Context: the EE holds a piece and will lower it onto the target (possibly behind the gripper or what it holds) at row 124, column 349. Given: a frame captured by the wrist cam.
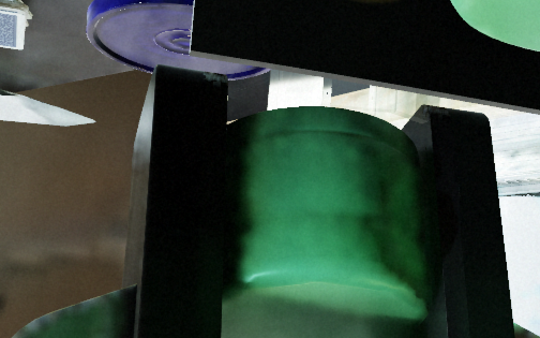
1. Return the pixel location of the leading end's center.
(307, 164)
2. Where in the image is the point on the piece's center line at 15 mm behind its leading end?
(310, 290)
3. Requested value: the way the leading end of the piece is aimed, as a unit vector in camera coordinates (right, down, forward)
[-0.02, -0.84, 0.55]
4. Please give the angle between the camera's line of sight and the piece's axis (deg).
60.9°
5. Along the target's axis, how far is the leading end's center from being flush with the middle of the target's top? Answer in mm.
4.8 mm
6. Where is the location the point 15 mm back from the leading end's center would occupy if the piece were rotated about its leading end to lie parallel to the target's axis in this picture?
(297, 300)
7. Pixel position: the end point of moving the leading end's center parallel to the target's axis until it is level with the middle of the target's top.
(310, 122)
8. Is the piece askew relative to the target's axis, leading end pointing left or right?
left
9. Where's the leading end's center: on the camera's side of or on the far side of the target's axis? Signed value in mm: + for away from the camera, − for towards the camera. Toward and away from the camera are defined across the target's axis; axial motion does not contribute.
0.1
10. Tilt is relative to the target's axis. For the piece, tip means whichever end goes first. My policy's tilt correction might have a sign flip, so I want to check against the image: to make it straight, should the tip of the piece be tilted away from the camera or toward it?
The tip should be tilted toward the camera.
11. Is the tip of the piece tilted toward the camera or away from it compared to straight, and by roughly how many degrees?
Away from the camera, 19.9°
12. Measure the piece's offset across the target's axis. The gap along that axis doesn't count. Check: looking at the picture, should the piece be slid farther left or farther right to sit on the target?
Farther right
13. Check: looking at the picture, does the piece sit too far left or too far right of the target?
Too far left
